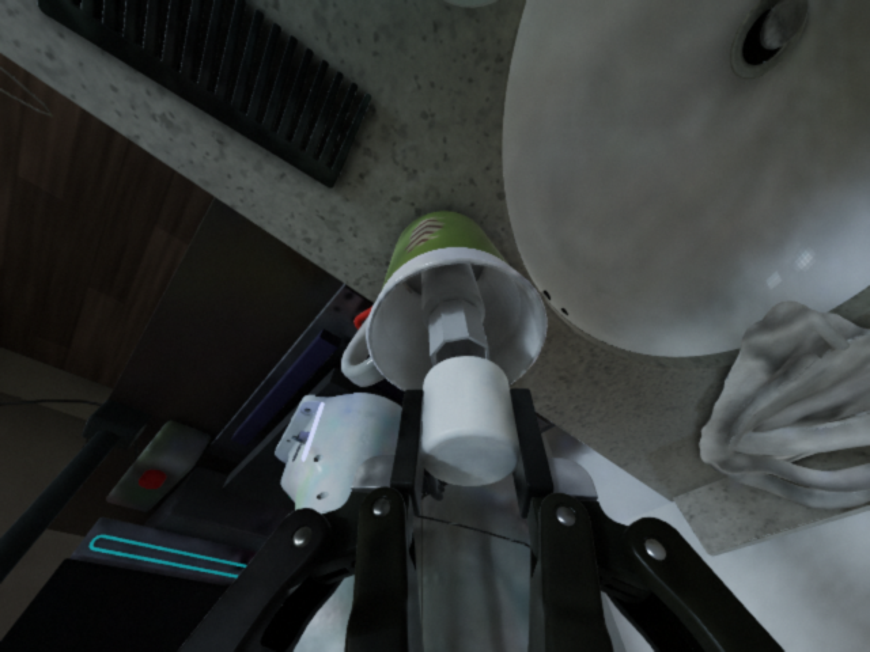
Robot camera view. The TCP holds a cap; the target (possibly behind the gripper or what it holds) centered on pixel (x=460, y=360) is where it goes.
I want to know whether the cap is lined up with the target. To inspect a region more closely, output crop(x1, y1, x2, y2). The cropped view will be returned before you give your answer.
crop(390, 250, 610, 470)
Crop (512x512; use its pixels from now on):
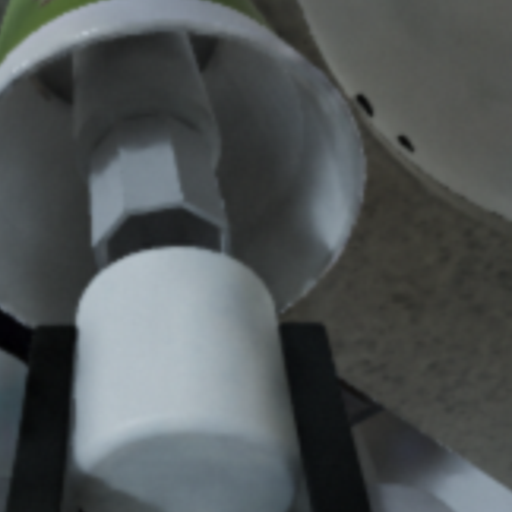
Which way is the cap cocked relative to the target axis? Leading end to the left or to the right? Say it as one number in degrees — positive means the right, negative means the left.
4
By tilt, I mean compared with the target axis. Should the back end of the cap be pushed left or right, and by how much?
Right, 4°
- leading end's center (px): [174, 313]
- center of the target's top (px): [163, 257]
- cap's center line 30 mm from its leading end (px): [183, 468]
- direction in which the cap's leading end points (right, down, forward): [0.04, -0.59, 0.80]
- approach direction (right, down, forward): [-0.04, -0.59, 0.81]
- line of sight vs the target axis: 43°
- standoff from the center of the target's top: 17.8 mm
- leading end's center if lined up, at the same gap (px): [174, 324]
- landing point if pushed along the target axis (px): [164, 246]
